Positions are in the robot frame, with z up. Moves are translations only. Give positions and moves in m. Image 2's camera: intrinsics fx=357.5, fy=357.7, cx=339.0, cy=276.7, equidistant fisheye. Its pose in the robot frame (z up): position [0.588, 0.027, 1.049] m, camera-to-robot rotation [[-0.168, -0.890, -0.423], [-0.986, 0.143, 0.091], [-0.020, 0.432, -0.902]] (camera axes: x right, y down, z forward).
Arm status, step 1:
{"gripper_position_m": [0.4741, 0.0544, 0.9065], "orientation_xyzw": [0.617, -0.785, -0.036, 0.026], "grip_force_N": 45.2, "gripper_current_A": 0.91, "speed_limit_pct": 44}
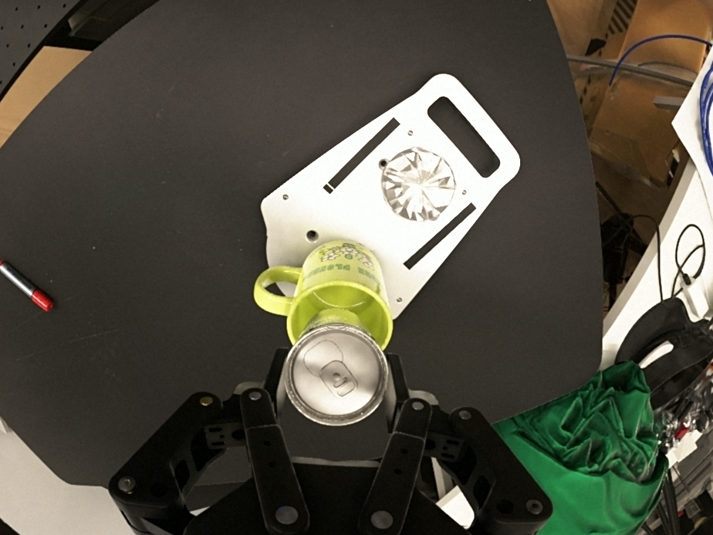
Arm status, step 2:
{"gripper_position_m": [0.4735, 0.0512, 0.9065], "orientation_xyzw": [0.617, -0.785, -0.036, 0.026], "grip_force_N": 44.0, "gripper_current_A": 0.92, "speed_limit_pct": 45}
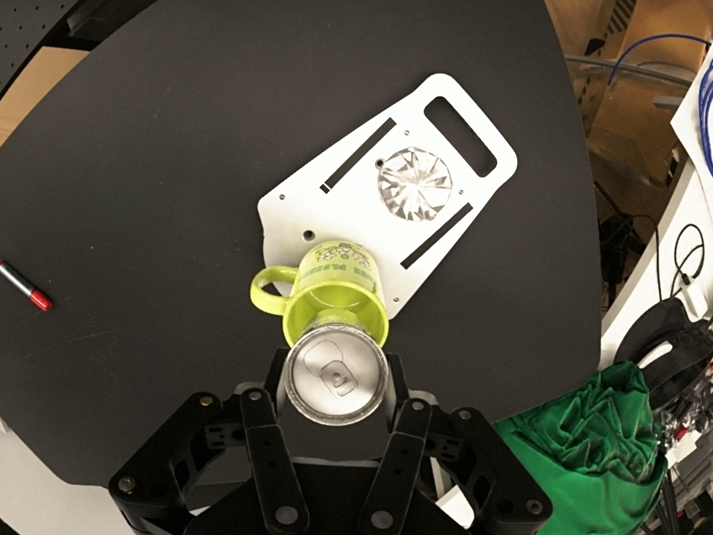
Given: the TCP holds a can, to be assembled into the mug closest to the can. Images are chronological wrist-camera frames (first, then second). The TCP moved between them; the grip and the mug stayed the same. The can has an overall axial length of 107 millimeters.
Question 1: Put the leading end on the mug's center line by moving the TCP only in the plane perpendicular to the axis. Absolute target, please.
[0.4738, 0.0517, 0.9065]
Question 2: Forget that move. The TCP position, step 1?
[0.4741, 0.0544, 0.9065]
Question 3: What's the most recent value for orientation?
[0.617, -0.785, -0.036, 0.026]
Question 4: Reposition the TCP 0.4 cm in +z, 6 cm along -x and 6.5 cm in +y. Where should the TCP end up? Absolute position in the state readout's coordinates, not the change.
[0.4135, 0.1162, 0.9105]
